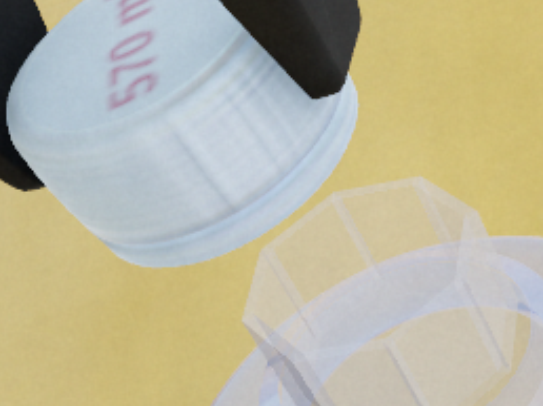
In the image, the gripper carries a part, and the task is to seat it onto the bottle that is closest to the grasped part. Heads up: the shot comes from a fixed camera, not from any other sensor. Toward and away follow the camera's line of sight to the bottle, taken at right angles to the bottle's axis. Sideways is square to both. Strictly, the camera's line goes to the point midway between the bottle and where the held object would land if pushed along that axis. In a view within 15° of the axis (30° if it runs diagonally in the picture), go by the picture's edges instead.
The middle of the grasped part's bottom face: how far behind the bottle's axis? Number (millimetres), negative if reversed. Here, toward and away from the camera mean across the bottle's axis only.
14

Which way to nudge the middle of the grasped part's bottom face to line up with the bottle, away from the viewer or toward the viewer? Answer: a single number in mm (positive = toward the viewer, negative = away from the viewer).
14

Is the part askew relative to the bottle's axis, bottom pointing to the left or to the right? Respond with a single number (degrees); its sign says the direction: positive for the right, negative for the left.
5

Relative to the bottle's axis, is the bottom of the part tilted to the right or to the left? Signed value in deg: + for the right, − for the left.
5

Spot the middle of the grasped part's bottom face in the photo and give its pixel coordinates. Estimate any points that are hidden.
[230, 160]

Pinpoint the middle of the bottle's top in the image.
[359, 264]

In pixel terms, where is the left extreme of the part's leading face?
[105, 241]

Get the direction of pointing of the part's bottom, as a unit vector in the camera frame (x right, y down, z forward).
[0.37, 0.68, 0.64]

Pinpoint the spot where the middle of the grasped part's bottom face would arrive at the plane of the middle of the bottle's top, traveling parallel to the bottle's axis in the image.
[267, 224]

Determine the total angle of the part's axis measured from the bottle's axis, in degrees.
6°
